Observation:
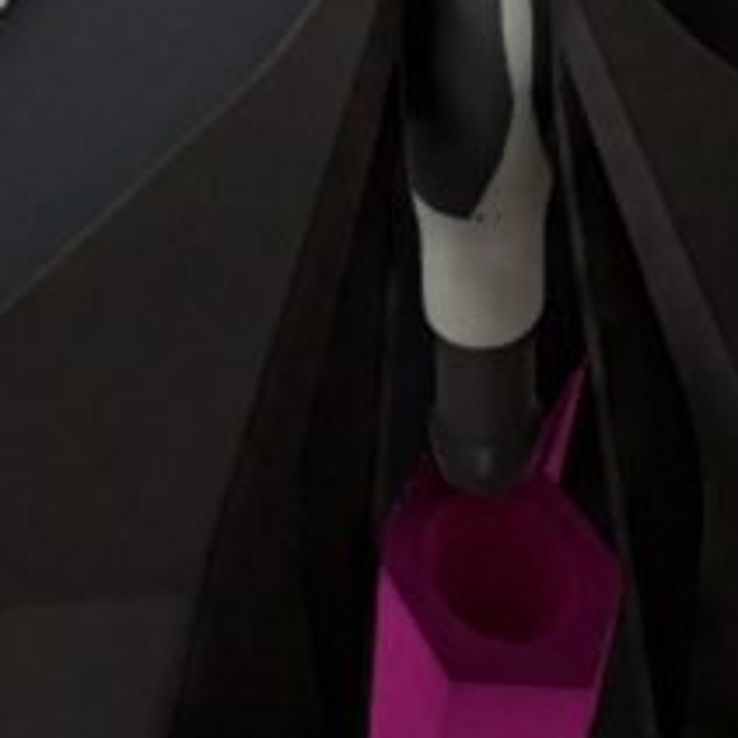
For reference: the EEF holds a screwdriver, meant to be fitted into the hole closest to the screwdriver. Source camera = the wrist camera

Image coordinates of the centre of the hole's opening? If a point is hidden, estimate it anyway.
(500, 559)

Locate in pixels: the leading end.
(487, 446)

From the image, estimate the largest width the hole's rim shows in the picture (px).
171 px

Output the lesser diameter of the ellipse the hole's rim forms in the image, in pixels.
134 px

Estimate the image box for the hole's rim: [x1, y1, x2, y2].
[424, 488, 576, 642]

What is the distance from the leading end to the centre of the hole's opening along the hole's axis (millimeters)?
5.7 mm

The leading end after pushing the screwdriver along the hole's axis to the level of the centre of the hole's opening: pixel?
(476, 494)

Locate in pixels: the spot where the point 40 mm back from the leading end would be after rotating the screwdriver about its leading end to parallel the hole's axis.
(565, 109)

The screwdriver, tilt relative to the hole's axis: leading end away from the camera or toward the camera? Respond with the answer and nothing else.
Away

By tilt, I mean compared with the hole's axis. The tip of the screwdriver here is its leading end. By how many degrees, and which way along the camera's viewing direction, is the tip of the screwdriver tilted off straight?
9° away from the camera

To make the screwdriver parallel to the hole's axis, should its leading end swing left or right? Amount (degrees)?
Left, 13°

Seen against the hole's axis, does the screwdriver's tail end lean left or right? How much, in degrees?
Left, 13°

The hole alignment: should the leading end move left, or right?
Right

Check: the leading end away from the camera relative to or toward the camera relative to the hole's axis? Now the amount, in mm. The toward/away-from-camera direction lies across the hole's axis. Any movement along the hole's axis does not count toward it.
Away, 6.4 mm

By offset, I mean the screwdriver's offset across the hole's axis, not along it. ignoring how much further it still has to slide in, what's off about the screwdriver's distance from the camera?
it's too far
